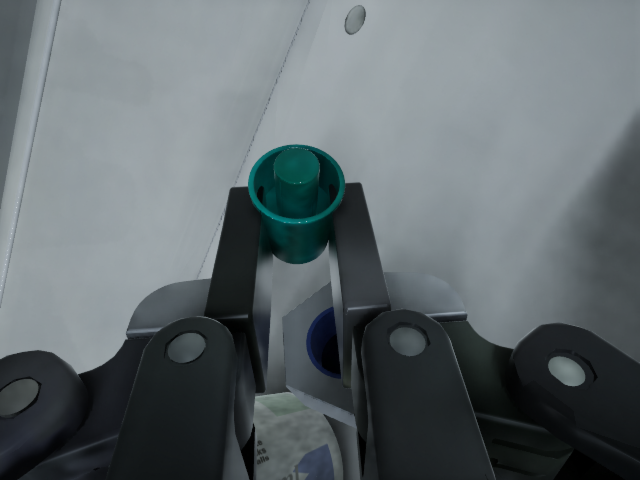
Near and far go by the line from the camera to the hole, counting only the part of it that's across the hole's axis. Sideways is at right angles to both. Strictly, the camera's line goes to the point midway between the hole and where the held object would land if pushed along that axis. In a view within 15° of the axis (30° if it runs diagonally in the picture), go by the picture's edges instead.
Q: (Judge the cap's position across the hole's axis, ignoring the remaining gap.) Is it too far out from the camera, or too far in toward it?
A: Too far out from the camera, 17.5 mm.
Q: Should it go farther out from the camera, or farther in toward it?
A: Farther in toward the camera, 17.5 mm.
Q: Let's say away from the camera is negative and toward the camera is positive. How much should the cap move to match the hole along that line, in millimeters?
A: +17.5 mm
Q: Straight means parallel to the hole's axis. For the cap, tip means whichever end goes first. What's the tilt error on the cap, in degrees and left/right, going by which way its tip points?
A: 11° left
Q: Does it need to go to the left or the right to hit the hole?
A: right
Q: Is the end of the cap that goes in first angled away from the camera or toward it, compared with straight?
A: away
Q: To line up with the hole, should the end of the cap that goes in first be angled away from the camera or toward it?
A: toward
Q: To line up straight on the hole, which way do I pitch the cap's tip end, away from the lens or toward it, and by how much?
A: Toward the lens, 9°
